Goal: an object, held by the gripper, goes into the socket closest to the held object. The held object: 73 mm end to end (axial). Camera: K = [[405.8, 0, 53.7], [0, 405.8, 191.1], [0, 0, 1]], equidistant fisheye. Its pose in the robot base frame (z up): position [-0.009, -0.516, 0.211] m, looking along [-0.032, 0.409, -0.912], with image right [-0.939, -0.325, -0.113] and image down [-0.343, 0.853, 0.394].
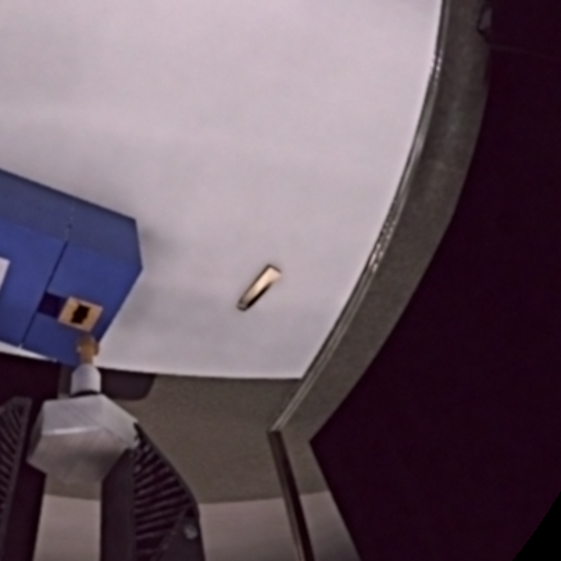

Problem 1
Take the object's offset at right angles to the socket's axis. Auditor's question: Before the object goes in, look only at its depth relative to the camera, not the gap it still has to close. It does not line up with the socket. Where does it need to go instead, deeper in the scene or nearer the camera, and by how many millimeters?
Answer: Nearer the camera, 3.5 mm
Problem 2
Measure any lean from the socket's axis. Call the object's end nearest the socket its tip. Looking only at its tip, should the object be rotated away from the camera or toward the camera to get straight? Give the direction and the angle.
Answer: Toward the camera, 5°
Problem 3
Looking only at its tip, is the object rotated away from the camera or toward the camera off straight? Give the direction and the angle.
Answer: Away from the camera, 5°
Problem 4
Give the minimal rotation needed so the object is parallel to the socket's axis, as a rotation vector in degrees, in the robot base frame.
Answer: [-5, 0, 0]
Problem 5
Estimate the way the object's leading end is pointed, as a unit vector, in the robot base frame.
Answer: [-0.01, 0.08, -1.00]
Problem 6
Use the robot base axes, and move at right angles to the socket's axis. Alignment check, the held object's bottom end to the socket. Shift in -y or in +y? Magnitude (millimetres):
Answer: 1.9 mm -y
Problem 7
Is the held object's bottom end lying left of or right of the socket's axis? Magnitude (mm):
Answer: 4.6 mm right
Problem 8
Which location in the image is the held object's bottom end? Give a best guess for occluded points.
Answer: (87, 336)
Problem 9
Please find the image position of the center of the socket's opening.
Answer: (80, 315)
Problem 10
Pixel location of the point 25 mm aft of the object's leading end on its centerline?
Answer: (86, 370)
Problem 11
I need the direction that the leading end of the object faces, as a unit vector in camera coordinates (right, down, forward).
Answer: [0.09, -0.32, 0.94]
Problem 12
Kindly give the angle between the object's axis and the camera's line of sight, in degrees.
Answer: 39
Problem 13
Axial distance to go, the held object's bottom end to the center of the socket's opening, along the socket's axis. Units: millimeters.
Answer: 11.4 mm
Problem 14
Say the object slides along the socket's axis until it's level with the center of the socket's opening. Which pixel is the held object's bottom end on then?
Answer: (88, 321)
